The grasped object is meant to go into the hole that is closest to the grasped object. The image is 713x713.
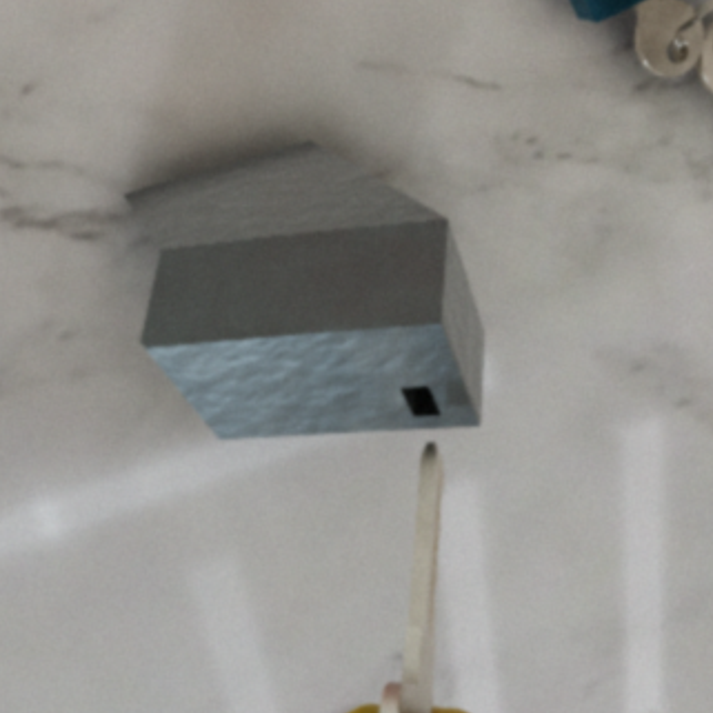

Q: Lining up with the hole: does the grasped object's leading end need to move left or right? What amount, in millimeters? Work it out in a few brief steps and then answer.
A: Leading end at (433, 447), hole at (420, 401)
Gap along the axis ≈ 5.0 mm
Pushed straight in, it lands at (435, 412)
Its miss has a component of 15.7 px right
Scale that way ≈ 8.08 px/mm
Offset = 15.7 / 8.08 = 1.9 mm
=> 1.9 mm left

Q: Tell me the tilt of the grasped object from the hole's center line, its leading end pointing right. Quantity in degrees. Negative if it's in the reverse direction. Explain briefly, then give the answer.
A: Leading end at (433, 447)
30 mm back along its center line: (416, 688)
If it were straight, that would be at (418, 686)
The difference has a component of 1.5 px left
At about 8.82 px/mm, that's 1.5 / 8.82 = 0.2 mm
Its tail end leans asin(0.2 / 30) = 0° that way
=> 0

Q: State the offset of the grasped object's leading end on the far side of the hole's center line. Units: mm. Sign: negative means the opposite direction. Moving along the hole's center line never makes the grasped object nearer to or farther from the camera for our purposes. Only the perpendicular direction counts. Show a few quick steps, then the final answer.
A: Leading end at (433, 447), hole at (420, 401)
Gap along the axis ≈ 5.0 mm
Pushed straight in, it lands at (435, 412)
Its miss has a component of 9.6 px away from the camera
Scale that way ≈ 3.86 px/mm
Offset = 9.6 / 3.86 = 2.5 mm
=> 2.5

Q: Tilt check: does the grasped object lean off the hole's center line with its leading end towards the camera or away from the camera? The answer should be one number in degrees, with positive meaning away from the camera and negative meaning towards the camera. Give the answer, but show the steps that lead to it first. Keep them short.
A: If it were straight, the grasped object would be seen about 63° from end-on
It's seen about 66° from end-on
Its tail end leans 66 - 63 = 3° away from the camera, so its leading end points towards the camera
=> -3
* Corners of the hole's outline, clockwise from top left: (399, 388), (428, 386), (441, 415), (413, 416)
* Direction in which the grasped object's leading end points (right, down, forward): [0.06, -0.92, 0.38]
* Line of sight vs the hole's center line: 61°
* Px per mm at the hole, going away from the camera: 3.9
